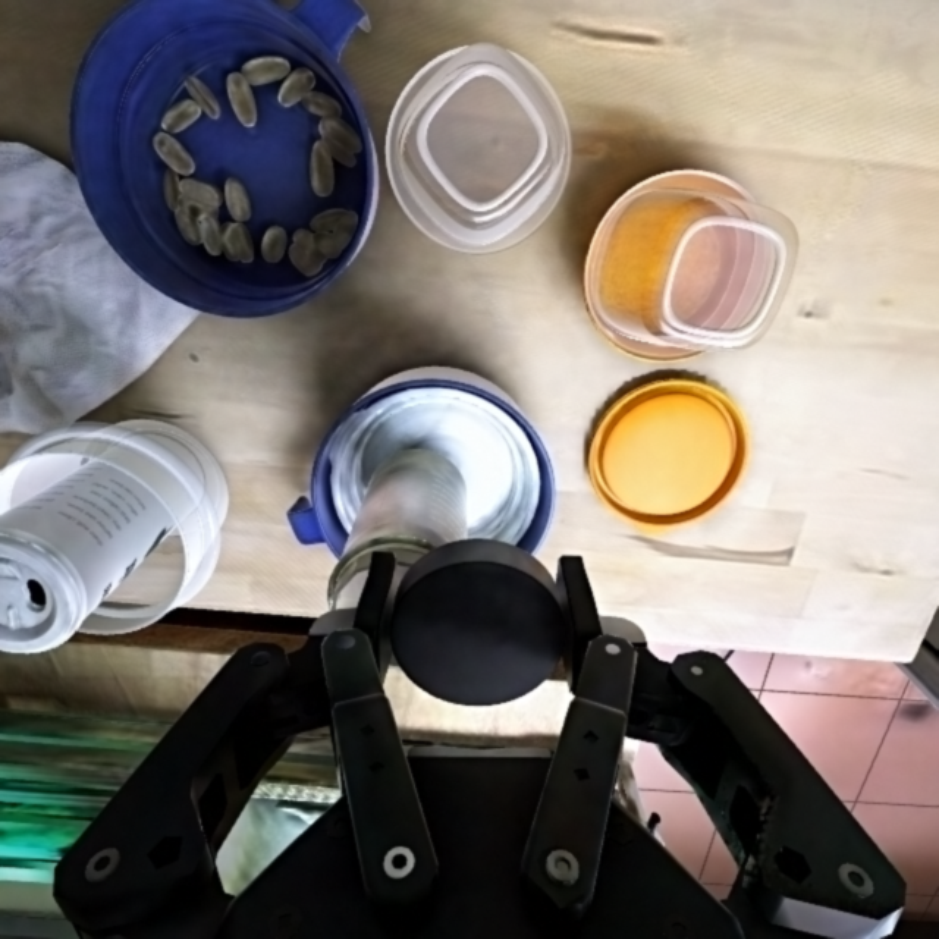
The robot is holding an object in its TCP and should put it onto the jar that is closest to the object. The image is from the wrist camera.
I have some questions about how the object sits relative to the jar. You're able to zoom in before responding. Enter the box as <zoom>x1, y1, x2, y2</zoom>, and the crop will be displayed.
<zoom>300, 360, 760, 820</zoom>
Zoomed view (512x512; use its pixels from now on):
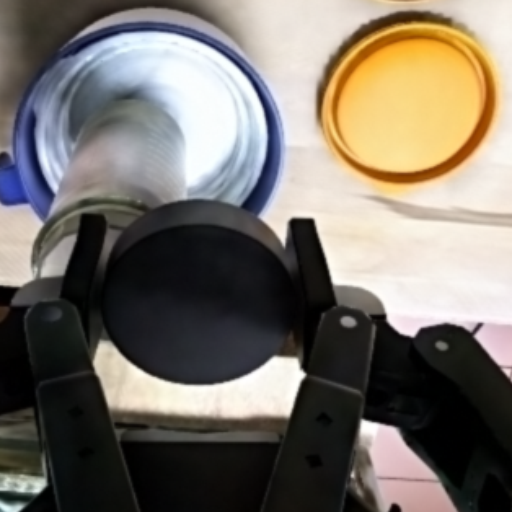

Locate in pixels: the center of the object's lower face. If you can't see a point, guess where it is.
[198, 280]

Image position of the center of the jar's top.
[107, 286]

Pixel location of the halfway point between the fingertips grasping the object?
[197, 235]

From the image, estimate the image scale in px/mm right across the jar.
3.3

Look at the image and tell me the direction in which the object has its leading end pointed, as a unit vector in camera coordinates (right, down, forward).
[0.01, -0.37, 0.93]

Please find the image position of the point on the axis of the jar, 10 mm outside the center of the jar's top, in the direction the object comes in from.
[103, 307]

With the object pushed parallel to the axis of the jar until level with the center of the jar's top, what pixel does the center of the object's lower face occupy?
[197, 247]

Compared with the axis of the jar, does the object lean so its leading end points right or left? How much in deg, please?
right, 0.7 degrees

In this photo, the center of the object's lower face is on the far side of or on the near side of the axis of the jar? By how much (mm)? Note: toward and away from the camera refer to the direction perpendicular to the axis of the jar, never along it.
near side, 16 mm
